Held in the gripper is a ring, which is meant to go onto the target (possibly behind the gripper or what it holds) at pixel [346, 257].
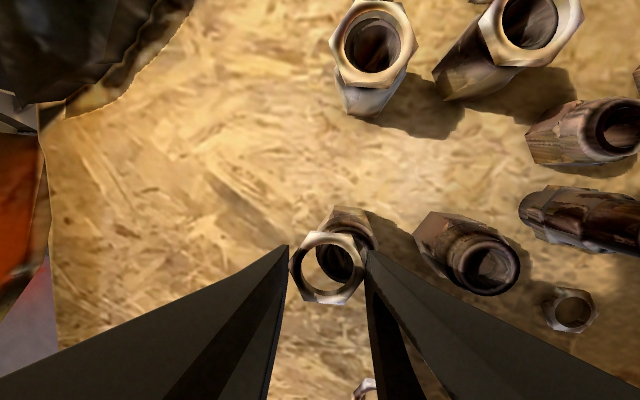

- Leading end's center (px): (327, 266)
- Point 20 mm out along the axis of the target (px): (347, 280)
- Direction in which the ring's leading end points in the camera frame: [0.00, -0.10, 0.99]
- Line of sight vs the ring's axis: 21 deg
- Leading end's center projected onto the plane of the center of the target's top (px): (327, 263)
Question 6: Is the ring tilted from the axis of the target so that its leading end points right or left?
Left
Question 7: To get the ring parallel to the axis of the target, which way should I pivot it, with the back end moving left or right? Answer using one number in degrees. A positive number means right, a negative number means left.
-5
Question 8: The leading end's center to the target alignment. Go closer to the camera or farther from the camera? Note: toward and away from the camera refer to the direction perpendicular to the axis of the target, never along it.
Closer
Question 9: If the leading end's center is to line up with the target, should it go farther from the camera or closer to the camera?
Closer
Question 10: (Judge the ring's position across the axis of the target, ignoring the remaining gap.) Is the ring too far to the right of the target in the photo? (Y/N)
N
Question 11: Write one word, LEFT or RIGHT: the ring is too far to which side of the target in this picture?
LEFT
